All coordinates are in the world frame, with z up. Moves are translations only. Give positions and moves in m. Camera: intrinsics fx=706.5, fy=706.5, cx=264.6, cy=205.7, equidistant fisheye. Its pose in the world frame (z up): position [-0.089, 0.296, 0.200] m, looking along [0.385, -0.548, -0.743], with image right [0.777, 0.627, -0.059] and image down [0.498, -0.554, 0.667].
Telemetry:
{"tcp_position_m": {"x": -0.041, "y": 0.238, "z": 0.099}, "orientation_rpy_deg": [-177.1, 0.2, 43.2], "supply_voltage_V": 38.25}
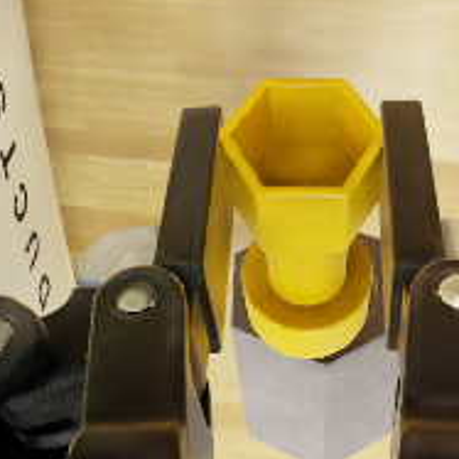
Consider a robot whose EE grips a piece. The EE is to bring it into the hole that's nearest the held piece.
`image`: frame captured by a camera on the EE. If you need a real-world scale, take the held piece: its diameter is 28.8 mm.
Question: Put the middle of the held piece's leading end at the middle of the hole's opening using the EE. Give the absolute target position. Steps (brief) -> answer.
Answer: Now at {"x": -0.041, "y": 0.238, "z": 0.099}
Move by {"x": 0.007, "y": -0.003, "z": -0.013}
x: -0.041 + 0.007 = -0.034
y: 0.238 - 0.003 = 0.235
z: 0.099 - 0.013 = 0.086
Final answer: {"x": -0.034, "y": 0.235, "z": 0.086}
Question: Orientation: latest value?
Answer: [-177.1, 0.2, 43.2]
